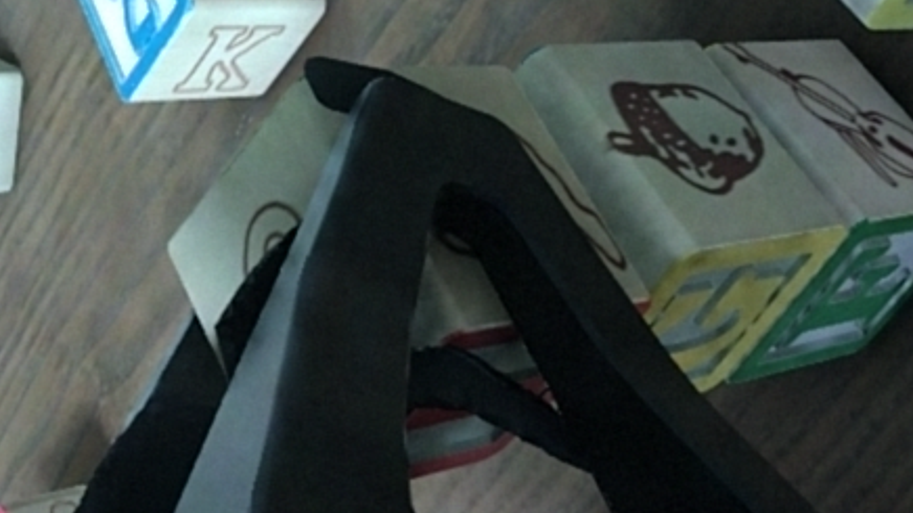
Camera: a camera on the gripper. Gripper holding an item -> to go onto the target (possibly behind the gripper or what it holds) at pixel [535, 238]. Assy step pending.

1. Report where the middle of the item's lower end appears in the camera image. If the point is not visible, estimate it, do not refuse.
[505, 261]
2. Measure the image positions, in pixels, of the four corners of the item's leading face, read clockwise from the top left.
[515, 65], [662, 299], [495, 458], [372, 228]
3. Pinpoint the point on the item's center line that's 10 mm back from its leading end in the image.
[439, 270]
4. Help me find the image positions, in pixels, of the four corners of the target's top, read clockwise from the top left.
[527, 46], [684, 258], [544, 433], [410, 220]
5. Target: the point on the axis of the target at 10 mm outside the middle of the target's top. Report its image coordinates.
[469, 247]
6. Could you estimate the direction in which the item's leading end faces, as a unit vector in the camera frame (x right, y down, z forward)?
[0.68, 0.05, 0.73]
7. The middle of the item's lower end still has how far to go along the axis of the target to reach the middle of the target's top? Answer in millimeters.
6.6 mm
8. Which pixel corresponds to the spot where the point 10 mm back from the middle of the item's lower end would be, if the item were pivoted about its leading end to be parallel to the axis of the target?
[435, 272]
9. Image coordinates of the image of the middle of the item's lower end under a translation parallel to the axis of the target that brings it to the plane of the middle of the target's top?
[549, 254]
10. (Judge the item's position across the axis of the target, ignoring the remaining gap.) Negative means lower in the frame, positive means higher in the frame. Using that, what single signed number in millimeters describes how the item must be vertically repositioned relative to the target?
+1.9 mm
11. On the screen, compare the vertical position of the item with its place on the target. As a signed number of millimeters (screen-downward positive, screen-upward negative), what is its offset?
+1.9 mm
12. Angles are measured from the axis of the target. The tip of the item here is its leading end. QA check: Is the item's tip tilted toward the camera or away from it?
The tip is tilted 4° away from the camera.
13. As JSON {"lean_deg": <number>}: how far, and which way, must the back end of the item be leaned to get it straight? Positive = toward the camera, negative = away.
{"lean_deg": -4}
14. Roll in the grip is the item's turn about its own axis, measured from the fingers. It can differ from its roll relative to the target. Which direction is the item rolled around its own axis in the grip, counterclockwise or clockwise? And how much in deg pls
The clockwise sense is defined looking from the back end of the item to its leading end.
counterclockwise, 1°
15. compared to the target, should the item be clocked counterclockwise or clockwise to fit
counterclockwise
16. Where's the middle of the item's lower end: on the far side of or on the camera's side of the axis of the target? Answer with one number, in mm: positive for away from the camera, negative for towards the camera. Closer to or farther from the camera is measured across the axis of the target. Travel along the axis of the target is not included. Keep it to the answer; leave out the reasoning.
-1.7
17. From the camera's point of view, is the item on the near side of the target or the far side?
The near side.
